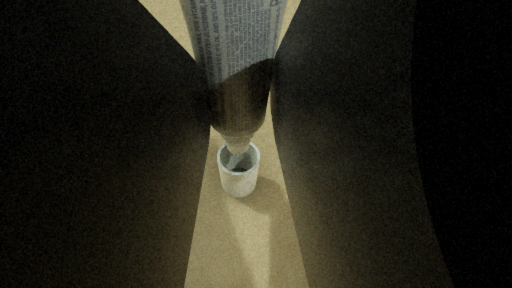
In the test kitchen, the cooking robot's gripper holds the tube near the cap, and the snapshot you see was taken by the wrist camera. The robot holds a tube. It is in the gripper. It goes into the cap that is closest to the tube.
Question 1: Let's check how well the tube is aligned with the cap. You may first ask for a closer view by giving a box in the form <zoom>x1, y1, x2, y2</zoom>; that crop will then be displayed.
<zoom>180, 40, 350, 210</zoom>
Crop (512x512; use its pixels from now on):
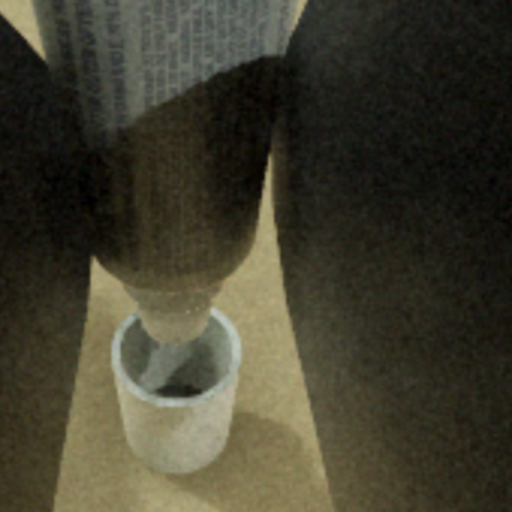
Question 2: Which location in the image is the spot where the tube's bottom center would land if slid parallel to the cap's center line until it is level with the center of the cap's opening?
[174, 363]
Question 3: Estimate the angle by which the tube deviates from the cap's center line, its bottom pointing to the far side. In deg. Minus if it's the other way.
1
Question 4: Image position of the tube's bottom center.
[174, 320]
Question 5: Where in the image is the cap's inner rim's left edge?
[120, 349]
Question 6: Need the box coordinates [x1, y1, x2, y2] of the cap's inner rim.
[121, 305, 232, 397]
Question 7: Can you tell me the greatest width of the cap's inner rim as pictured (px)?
112
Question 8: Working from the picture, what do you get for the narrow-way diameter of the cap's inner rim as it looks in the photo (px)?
92
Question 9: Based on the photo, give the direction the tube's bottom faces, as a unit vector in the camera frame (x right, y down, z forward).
[-0.04, 0.56, 0.83]
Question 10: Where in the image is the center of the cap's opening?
[176, 349]
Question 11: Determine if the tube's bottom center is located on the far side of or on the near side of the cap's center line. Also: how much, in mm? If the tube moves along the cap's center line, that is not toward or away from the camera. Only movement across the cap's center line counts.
1.8 mm to the near side
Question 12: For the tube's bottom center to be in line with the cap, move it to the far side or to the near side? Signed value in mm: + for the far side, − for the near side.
1.8
